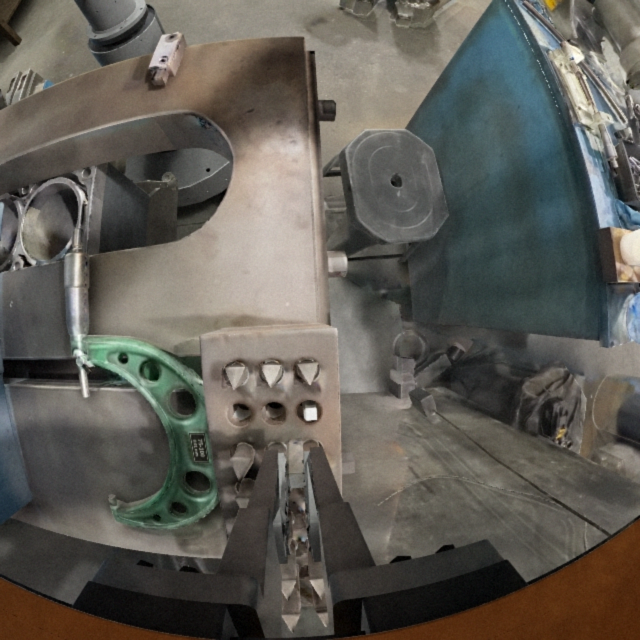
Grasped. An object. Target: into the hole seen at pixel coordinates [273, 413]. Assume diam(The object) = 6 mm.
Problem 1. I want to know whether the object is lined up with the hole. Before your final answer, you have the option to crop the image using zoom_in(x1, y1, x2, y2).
zoom_in(240, 380, 350, 490)
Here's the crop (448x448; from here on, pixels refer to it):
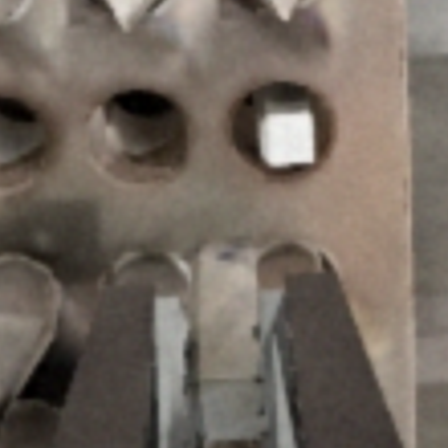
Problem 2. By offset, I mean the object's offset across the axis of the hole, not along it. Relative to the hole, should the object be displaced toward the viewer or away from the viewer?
Toward the viewer
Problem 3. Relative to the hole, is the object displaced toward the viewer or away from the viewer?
Away from the viewer
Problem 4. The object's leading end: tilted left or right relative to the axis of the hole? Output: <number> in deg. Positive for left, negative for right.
-1
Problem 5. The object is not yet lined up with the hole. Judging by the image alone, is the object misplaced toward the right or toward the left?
Toward the right
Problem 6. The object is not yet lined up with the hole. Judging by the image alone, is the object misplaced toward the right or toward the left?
Toward the right
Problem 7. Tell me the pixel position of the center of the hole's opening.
(137, 138)
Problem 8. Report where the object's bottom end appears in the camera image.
(224, 266)
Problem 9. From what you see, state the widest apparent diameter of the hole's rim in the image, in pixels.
102
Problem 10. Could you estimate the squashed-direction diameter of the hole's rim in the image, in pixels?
95
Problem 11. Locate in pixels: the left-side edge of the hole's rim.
(86, 135)
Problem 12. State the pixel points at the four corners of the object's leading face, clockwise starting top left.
(191, 241), (252, 236), (257, 290), (196, 295)
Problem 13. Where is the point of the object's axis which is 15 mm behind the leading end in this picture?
(226, 340)
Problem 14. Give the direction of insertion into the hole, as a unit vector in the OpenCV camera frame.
[-0.09, -0.03, 1.00]
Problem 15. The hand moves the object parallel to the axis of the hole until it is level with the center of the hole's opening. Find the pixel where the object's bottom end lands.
(219, 170)
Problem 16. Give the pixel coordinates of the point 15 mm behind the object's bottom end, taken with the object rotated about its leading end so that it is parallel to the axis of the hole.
(228, 333)
